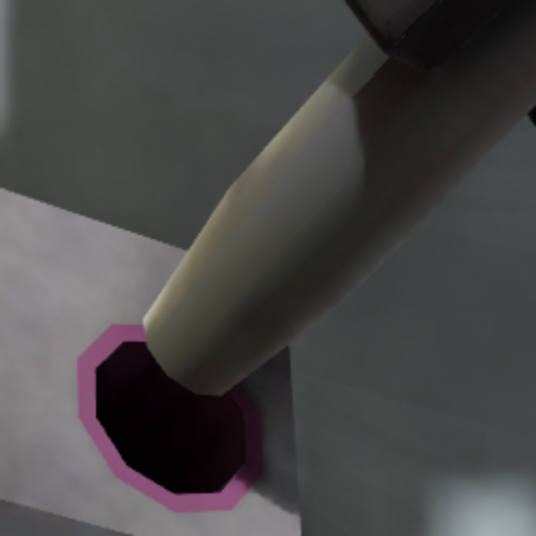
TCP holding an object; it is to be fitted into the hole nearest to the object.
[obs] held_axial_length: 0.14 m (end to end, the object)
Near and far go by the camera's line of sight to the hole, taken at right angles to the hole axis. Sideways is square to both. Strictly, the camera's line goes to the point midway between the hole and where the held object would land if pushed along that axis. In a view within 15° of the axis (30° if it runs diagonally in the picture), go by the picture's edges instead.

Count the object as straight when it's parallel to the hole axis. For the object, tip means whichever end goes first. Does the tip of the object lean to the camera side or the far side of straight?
It leans to the camera side, by 9°.

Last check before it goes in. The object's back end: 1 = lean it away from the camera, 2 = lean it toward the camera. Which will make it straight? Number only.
2

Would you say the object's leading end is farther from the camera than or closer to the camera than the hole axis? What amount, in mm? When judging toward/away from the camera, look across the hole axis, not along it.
2 mm farther

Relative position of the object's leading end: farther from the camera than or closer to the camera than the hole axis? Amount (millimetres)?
2 mm farther

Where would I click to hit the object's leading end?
(188, 351)

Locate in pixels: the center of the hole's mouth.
(171, 417)

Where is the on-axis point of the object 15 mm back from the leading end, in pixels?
(341, 186)

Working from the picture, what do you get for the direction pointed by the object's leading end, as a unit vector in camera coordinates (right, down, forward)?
[-0.60, 0.54, 0.59]

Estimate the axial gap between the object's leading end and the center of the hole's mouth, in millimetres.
3

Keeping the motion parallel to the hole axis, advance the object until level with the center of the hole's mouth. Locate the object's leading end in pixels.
(166, 374)

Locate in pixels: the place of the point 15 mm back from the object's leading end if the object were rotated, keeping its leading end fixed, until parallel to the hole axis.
(325, 206)
